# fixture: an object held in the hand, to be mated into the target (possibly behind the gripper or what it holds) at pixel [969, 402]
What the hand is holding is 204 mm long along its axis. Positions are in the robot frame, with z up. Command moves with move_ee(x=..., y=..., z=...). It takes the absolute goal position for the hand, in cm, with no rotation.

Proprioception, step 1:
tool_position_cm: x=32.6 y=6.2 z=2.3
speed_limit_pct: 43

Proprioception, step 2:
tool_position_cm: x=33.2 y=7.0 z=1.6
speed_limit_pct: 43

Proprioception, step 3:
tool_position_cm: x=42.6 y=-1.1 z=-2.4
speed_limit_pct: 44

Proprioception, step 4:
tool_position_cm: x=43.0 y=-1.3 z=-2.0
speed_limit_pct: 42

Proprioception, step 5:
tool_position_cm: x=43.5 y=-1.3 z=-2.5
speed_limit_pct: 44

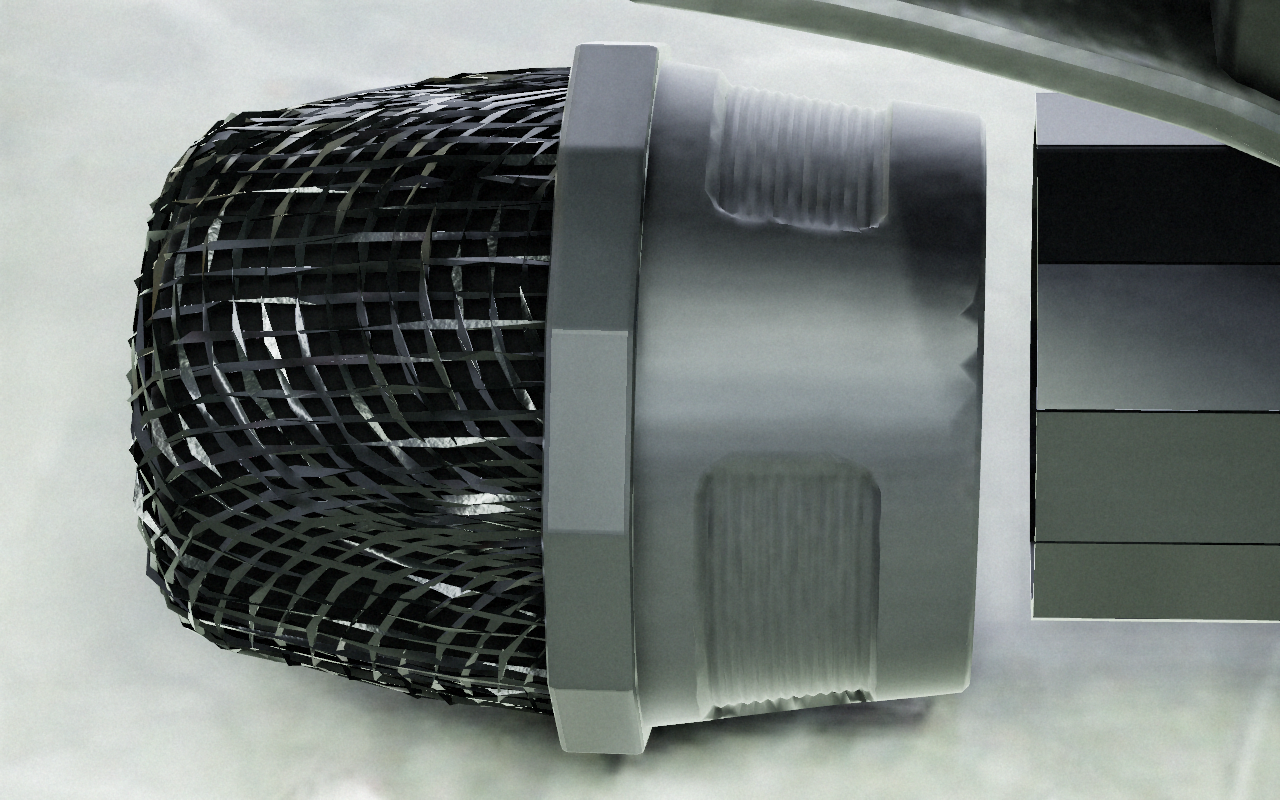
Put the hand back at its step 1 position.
move_ee(x=32.6, y=6.2, z=2.3)
